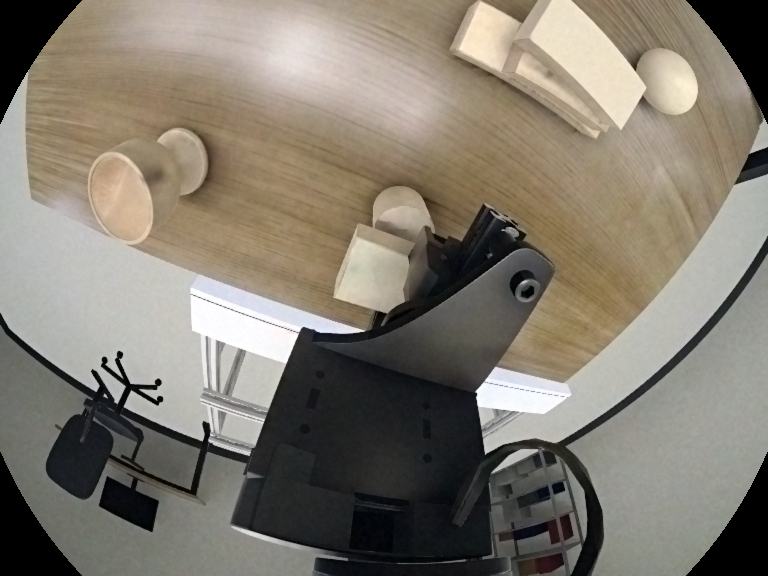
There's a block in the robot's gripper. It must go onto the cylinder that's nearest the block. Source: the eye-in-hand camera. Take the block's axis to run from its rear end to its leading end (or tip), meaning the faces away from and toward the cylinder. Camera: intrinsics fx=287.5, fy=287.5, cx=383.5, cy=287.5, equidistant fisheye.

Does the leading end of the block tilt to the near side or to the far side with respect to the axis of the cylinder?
Far side
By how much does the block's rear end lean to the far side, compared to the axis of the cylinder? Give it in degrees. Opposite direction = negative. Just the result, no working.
-3
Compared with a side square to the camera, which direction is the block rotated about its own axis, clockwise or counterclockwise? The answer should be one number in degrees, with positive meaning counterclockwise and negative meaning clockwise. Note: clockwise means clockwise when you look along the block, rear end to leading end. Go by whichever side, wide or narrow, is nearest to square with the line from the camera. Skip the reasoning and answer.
-34
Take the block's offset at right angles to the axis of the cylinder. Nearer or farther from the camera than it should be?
farther
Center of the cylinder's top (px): (404, 234)
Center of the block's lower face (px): (410, 273)
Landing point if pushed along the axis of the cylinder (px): (407, 256)
